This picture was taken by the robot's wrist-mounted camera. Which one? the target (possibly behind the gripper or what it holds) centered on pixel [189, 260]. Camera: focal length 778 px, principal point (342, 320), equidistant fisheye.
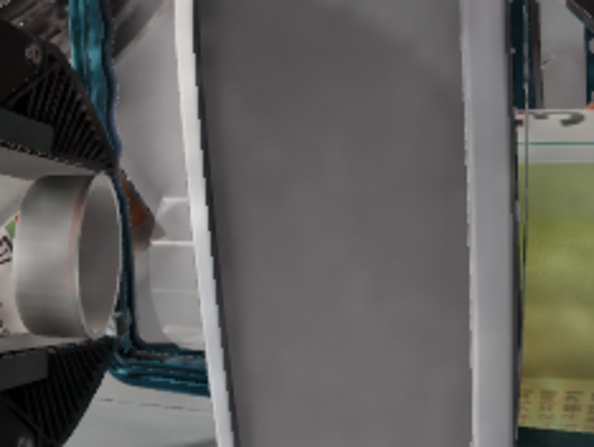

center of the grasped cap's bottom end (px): (100, 257)
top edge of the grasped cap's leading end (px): (104, 172)
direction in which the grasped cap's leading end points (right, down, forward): [1.00, 0.04, 0.04]
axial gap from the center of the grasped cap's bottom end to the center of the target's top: 34.4 mm
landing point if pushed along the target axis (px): (233, 260)
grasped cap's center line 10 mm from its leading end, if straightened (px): (66, 256)
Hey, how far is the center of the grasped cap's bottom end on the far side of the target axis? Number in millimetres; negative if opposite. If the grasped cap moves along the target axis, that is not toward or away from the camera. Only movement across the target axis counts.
22.9
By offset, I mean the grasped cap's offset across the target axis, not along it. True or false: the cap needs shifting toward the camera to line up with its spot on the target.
True
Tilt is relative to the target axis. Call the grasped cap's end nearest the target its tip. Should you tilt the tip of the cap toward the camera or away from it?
toward
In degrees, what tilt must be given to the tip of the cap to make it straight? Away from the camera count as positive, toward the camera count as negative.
-15.9°
